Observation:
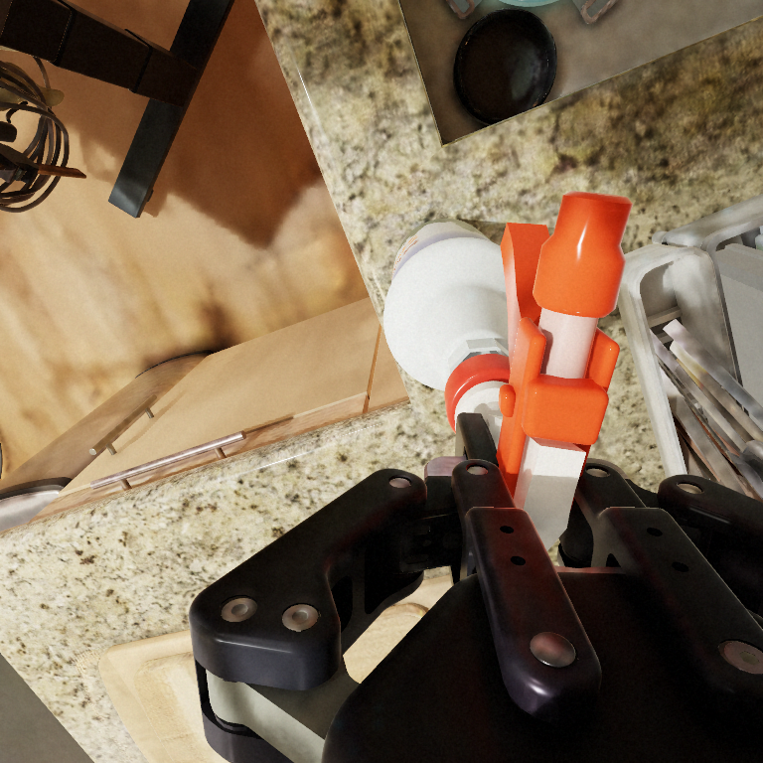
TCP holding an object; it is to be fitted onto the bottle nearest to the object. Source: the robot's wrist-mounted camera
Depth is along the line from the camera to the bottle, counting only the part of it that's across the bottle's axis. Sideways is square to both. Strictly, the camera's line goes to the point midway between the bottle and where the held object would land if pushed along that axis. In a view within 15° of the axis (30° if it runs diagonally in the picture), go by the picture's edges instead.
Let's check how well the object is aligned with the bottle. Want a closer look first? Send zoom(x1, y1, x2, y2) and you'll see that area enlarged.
zoom(370, 320, 630, 580)
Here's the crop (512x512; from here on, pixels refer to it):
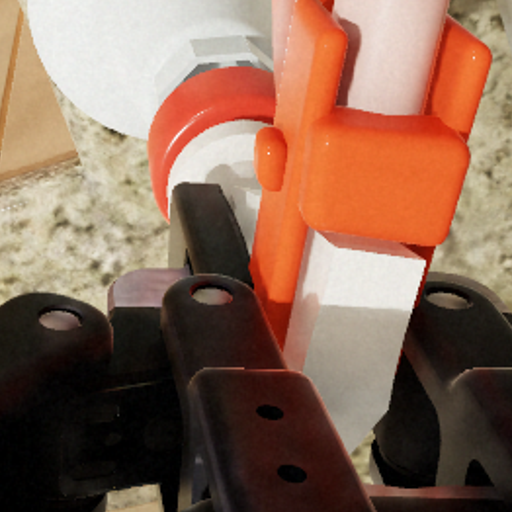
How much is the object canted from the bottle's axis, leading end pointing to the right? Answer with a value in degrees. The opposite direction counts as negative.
1
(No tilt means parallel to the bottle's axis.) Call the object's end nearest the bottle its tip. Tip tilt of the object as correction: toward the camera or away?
As correction, the tip should be tilted 2° away from the camera.
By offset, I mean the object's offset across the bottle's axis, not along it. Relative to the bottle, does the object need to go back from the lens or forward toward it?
Forward toward the lens, 5 mm.
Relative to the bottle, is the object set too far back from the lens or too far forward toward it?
Too far back from the lens, 5 mm.
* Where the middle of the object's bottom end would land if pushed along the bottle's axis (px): (229, 137)
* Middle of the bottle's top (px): (224, 116)
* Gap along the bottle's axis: 4 mm
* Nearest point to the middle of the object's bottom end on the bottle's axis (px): (227, 123)
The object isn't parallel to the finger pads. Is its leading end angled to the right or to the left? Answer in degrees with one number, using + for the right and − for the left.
1
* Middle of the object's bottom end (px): (232, 145)
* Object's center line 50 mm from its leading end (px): (276, 289)
